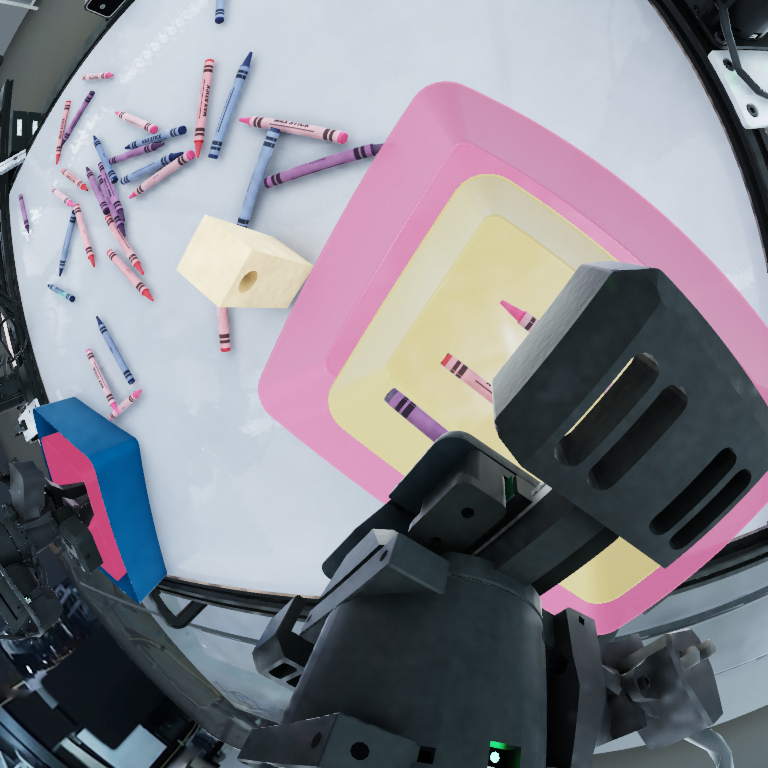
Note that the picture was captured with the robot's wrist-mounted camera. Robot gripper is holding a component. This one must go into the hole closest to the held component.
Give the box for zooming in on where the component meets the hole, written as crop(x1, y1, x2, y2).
crop(210, 180, 480, 450)
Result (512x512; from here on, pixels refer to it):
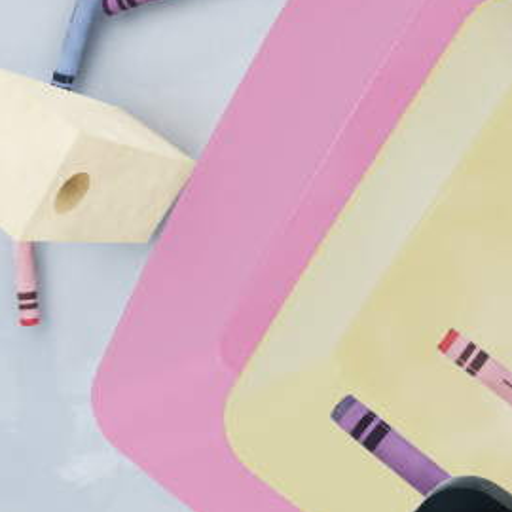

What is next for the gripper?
Swing the component's back end 4 deg away from the camera, pivoting on its leading end. Move the component 3.5 mm towards the camera. Then guide it straight in.
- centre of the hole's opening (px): (72, 193)
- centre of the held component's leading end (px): (339, 405)
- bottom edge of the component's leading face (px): (328, 417)
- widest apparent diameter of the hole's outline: 49 px
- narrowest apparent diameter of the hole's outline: 24 px
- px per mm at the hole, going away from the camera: 1.8
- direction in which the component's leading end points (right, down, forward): [-0.76, -0.63, 0.16]
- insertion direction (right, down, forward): [-0.78, -0.62, 0.08]
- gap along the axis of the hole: 92.6 mm
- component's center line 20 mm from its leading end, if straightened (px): (402, 455)
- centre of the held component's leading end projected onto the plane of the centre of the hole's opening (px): (77, 196)
